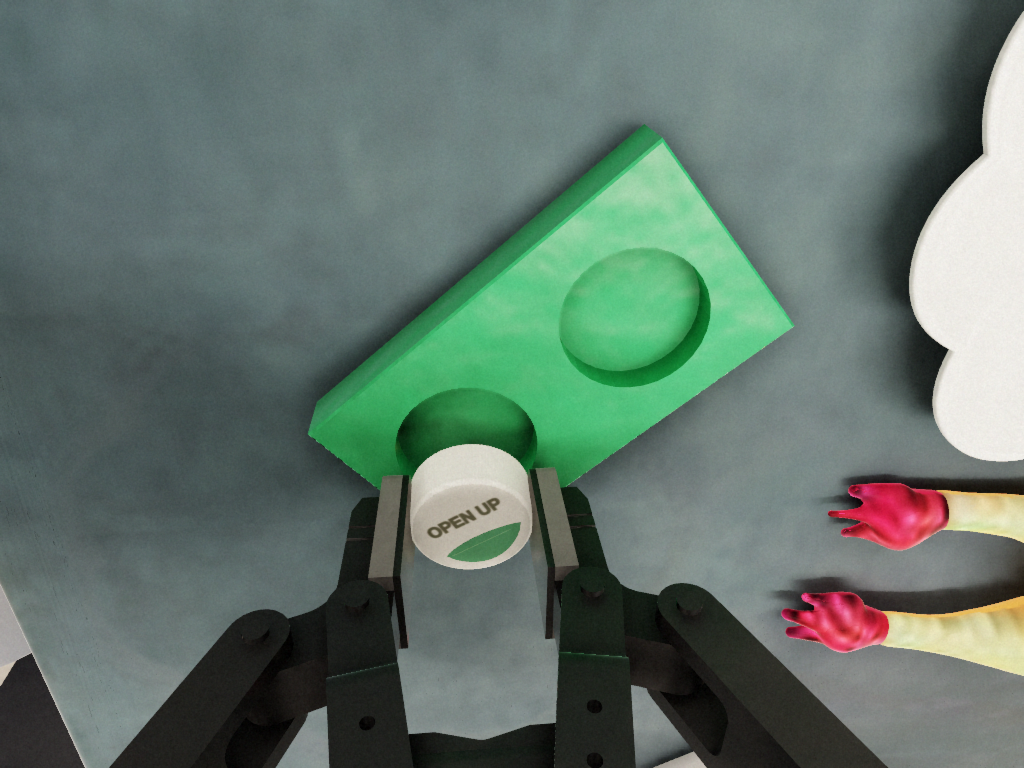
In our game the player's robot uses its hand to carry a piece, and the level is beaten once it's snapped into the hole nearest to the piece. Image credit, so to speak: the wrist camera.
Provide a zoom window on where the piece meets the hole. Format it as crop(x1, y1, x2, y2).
crop(290, 320, 600, 630)
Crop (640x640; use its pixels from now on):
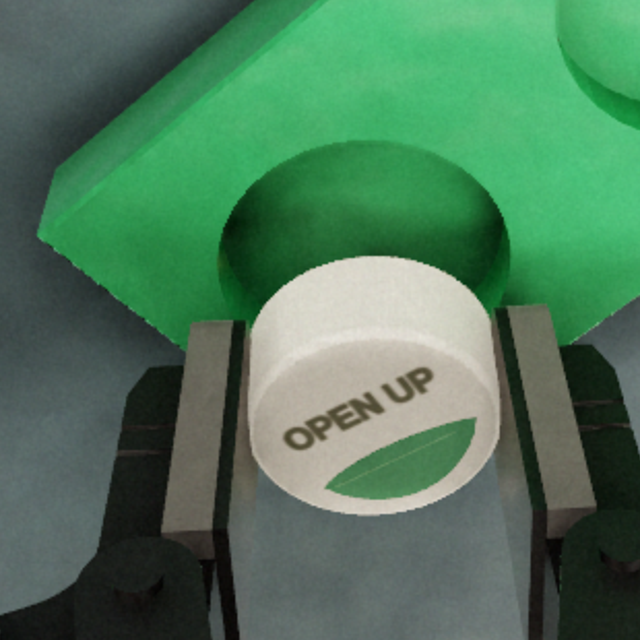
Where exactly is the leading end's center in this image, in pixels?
(372, 351)
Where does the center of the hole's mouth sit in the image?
(365, 265)
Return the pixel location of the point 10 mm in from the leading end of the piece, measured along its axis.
(374, 407)
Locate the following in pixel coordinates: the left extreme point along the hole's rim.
(218, 274)
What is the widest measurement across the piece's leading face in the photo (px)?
247
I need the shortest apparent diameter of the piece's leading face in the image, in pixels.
184
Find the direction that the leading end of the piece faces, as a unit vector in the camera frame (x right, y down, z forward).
[-0.08, -0.55, 0.83]
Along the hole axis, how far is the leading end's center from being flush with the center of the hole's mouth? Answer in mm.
3.1 mm
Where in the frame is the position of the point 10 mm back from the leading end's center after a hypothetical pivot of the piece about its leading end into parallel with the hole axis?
(375, 403)
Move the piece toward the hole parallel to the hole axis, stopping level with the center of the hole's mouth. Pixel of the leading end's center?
(371, 336)
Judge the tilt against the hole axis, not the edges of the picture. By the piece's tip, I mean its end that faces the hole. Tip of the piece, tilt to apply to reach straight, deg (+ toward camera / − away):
-3°
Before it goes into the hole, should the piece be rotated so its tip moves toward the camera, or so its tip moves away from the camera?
It should be rotated so its tip moves away from the camera.
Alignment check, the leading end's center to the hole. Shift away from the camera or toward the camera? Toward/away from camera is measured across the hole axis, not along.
toward
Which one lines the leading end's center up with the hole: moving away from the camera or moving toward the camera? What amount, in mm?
11.3 mm toward
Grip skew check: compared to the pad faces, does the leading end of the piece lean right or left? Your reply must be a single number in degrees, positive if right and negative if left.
0
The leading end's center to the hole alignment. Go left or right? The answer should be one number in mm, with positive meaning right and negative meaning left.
-0.3
